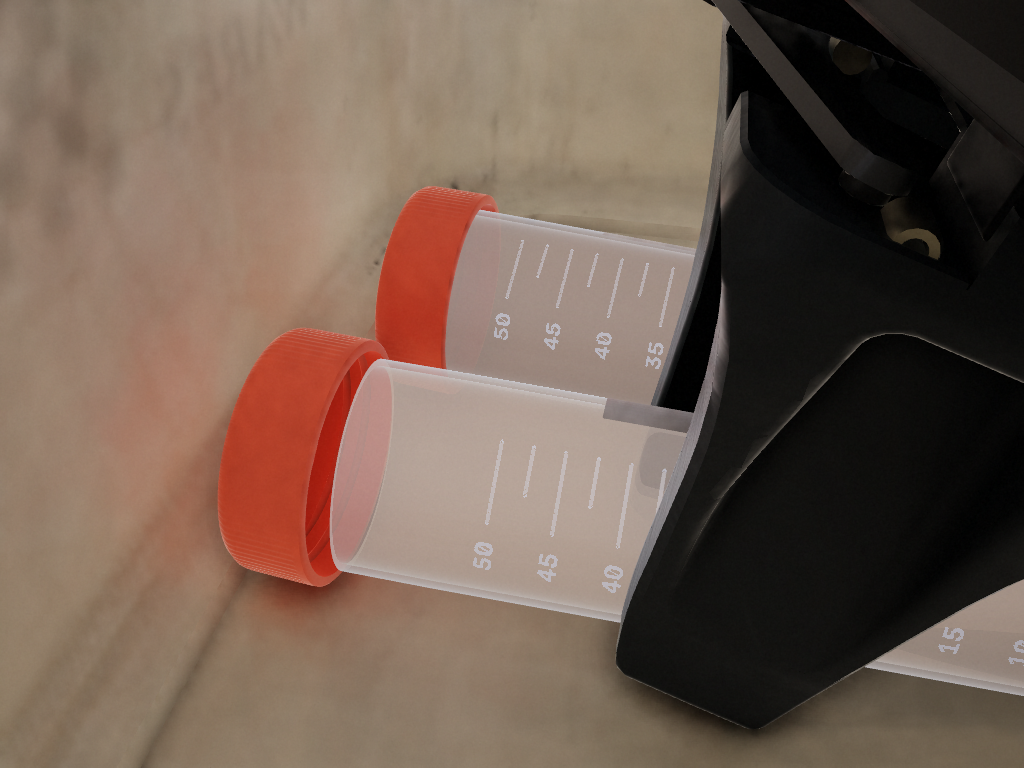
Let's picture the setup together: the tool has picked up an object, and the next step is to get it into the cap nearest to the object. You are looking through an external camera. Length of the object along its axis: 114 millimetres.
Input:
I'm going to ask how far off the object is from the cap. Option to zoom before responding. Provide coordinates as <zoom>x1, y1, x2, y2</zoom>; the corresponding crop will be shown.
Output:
<zoom>280, 210, 730, 660</zoom>
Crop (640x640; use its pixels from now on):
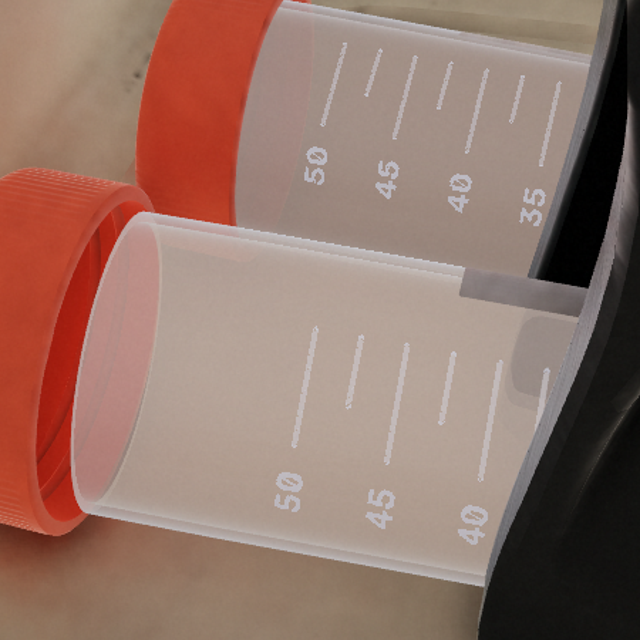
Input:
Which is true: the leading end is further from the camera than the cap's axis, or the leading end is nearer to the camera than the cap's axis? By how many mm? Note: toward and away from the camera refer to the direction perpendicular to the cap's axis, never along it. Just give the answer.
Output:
0 mm
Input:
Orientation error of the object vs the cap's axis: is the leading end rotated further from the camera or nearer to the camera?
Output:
nearer
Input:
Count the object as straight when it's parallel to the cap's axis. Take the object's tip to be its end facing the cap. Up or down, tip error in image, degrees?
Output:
Down 2°
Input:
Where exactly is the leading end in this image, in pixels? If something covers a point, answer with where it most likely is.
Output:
(119, 361)
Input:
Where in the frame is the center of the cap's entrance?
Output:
(102, 360)
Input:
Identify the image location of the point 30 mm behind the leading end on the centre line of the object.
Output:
(422, 416)
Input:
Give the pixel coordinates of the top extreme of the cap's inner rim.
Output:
(139, 201)
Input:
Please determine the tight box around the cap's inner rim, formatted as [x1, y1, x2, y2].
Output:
[35, 201, 158, 519]
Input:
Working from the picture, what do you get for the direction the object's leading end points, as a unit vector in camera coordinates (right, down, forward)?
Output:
[-0.98, -0.17, 0.12]
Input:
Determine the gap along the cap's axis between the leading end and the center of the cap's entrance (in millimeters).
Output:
2 mm
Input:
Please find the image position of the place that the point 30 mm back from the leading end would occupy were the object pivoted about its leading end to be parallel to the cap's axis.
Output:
(418, 427)
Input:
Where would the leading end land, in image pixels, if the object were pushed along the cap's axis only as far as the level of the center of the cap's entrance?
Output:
(102, 358)
